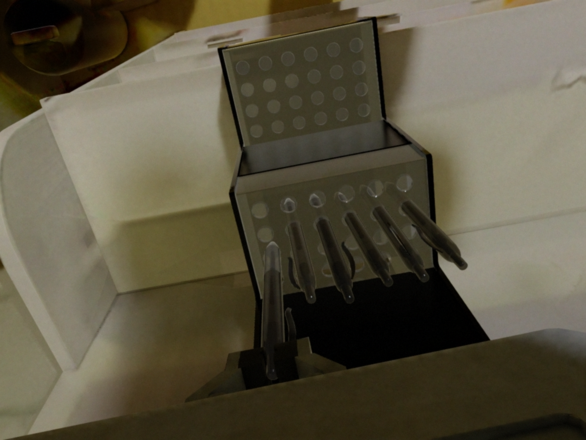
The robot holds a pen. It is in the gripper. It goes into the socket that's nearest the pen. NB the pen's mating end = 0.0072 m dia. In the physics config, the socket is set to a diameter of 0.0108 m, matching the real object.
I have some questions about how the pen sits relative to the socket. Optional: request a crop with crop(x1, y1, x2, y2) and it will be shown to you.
crop(210, 190, 310, 290)
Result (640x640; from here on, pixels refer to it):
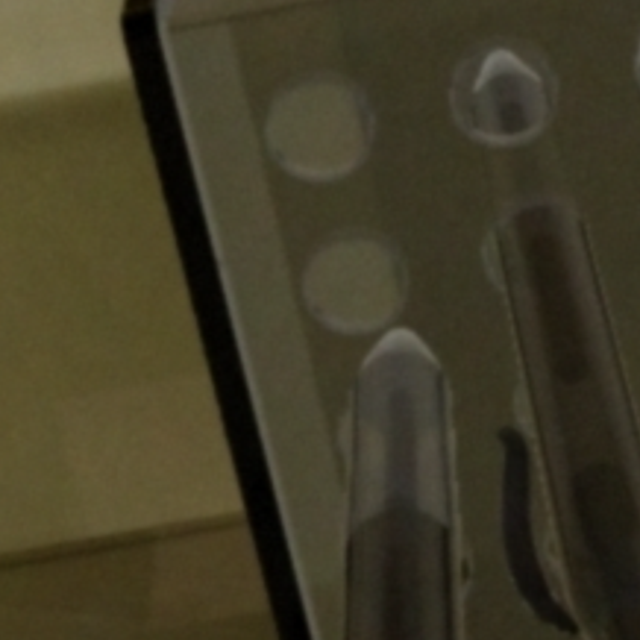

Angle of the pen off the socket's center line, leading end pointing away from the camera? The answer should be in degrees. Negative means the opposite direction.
6.9

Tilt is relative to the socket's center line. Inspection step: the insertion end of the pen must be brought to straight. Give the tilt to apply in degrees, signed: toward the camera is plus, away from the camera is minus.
6.9°

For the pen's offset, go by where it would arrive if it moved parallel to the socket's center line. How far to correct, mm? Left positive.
4.9 mm
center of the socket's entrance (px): [356, 287]
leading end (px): [400, 341]
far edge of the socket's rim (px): [356, 330]
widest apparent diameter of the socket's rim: 98 px
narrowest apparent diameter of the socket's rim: 87 px
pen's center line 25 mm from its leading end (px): [400, 432]
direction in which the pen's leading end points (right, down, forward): [-0.04, -0.31, 0.95]
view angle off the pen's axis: 21.0 deg
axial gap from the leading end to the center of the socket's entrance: 13.5 mm
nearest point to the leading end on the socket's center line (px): [355, 343]
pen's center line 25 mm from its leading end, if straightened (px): [402, 459]
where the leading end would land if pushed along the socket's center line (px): [399, 284]
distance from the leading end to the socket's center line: 4.9 mm
